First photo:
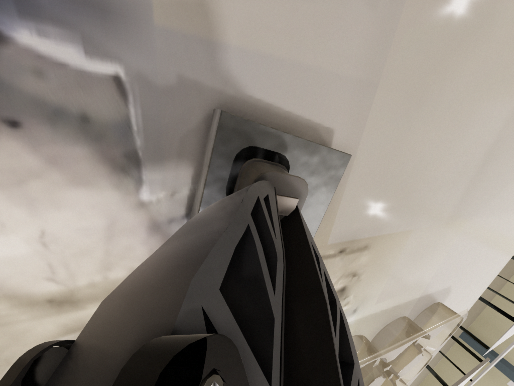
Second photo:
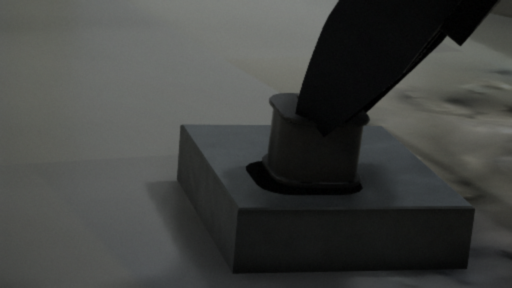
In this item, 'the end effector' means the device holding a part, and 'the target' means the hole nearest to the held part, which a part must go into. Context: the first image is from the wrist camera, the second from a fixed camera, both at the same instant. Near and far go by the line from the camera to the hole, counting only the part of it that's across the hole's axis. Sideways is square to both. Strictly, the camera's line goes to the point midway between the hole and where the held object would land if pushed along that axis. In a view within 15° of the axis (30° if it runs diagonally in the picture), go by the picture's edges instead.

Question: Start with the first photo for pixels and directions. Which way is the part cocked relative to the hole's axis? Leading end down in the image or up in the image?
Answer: Up
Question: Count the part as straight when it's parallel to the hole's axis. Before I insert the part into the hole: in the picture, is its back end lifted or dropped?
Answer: Dropped
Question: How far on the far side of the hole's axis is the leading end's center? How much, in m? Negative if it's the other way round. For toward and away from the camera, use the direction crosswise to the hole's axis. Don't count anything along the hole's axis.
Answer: 0.003
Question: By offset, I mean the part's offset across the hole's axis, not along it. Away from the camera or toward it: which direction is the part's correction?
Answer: Toward the camera.
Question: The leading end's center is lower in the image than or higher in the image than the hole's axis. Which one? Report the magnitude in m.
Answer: Lower, 0.001 m
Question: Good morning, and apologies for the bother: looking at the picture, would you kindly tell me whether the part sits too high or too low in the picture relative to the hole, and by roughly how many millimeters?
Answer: Too low, by 1 mm
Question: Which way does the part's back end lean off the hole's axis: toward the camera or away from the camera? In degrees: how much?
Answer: Toward, 2 degrees
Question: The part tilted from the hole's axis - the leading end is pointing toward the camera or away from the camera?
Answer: Away
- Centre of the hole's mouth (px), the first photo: (259, 180)
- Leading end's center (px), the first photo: (261, 186)
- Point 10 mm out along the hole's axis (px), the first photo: (266, 187)
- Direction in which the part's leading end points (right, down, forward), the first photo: [-0.32, -0.41, 0.86]
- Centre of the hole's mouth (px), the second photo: (303, 177)
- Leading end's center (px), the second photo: (310, 171)
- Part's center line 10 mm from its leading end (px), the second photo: (314, 139)
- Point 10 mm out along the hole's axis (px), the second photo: (306, 144)
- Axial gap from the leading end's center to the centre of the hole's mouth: 0.001 m
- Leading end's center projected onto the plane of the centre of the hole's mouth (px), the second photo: (310, 175)
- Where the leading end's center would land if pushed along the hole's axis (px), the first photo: (260, 185)
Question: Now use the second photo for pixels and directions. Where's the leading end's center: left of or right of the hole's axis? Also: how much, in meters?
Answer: Right, 0.002 m
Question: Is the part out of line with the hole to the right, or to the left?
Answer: right
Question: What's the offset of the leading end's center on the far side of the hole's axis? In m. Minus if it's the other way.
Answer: 0.002
